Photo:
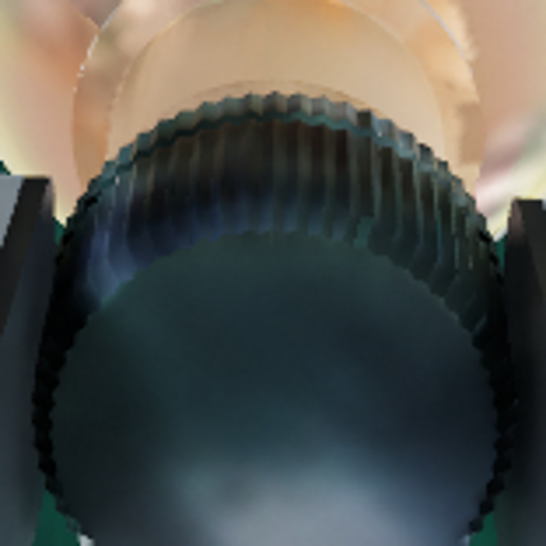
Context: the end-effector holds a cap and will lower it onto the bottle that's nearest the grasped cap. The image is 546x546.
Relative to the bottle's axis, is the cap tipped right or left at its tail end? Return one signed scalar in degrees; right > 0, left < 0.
0

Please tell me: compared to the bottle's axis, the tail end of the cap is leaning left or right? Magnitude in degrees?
0°

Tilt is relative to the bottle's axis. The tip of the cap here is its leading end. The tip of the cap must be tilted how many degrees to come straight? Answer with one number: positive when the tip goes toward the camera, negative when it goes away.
+3°
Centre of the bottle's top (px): (274, 243)
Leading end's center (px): (276, 302)
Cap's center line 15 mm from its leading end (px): (274, 418)
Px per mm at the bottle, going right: 14.6
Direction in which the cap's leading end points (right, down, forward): [0.01, -0.28, 0.96]
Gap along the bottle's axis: 7.4 mm
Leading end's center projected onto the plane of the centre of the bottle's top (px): (278, 246)
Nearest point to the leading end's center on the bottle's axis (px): (272, 298)
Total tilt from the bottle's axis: 3°
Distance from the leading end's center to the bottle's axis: 0.4 mm
